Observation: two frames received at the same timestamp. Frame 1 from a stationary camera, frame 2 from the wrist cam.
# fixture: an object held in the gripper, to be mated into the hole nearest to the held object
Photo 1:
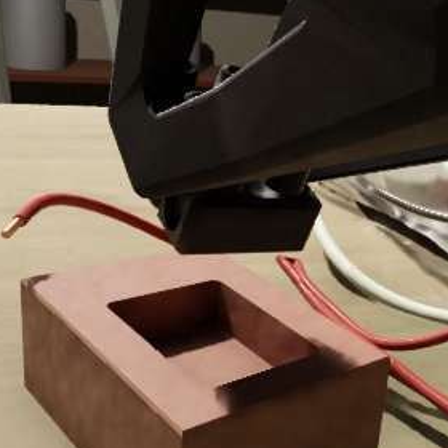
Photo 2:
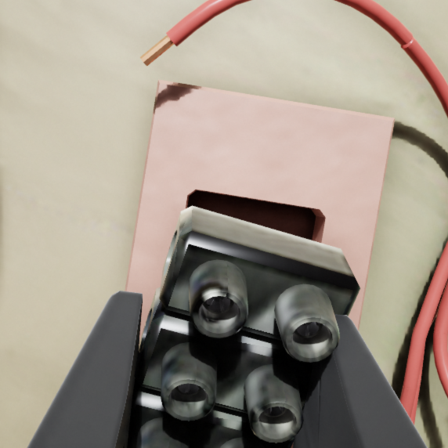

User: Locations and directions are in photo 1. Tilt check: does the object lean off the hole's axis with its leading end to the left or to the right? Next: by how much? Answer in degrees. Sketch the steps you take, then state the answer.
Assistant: Leading end at [206, 195]
10 mm back along its center line: [224, 141]
If it were straight, that would be at [209, 132]
The difference has a component of 15.4 px to the right
At about 6.77 px/mm, that's 15.4 / 6.77 = 2.3 mm
Its tail end leans asin(2.3 / 10) = 13° that way, so its leading end points to the left
Answer: 13° left
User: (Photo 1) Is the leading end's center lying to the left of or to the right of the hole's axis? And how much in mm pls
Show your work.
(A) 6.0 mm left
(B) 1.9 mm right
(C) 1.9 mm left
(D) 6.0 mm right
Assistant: Leading end at [206, 195], hole at [211, 326]
Gap along the axis ≈ 24.7 mm
Pushed straight in, it lands at [199, 333]
Its miss has a component of 11.2 px to the left
Scale that way ≈ 6.04 px/mm
Offset = 11.2 / 6.04 = 1.9 mm
Answer: C
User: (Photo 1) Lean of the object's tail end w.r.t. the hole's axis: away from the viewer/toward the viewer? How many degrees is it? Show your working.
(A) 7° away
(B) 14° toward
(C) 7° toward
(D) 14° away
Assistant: If it were straight, the object would be seen about 72° from end-on
It's seen about 58° from end-on
Its tail end leans 72 - 58 = 14° toward the viewer, so its leading end points away from the viewer
Answer: B
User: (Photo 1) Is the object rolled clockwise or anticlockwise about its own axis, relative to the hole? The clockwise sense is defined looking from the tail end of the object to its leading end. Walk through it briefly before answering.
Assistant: Across its leading end, its midline runs from [140, 193] to [265, 196]
Matched to the hole, that would run from [144, 199] to [261, 191]
So it's rolled about 8° clockwise
Answer: clockwise
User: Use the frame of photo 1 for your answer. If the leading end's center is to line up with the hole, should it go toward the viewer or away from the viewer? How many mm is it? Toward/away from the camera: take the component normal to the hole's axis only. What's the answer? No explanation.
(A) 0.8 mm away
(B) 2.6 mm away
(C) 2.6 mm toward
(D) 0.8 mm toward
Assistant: B
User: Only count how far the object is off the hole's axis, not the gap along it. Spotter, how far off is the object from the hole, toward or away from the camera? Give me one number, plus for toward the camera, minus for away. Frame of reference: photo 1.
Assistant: +2.6 mm
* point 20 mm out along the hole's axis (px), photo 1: [217, 217]
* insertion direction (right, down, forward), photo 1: [-0.13, 0.93, 0.34]
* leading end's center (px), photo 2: [227, 332]
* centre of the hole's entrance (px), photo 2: [241, 298]
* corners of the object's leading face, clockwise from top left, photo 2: [183, 200], [347, 247], [264, 445], [117, 408]
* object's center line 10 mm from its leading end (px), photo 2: [230, 376]
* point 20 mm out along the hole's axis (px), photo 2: [248, 320]
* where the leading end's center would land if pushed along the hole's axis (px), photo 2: [222, 302]
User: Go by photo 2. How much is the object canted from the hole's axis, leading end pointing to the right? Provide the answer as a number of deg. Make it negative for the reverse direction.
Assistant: -1
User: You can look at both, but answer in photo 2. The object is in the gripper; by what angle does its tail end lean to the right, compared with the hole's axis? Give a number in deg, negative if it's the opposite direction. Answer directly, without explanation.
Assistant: 1
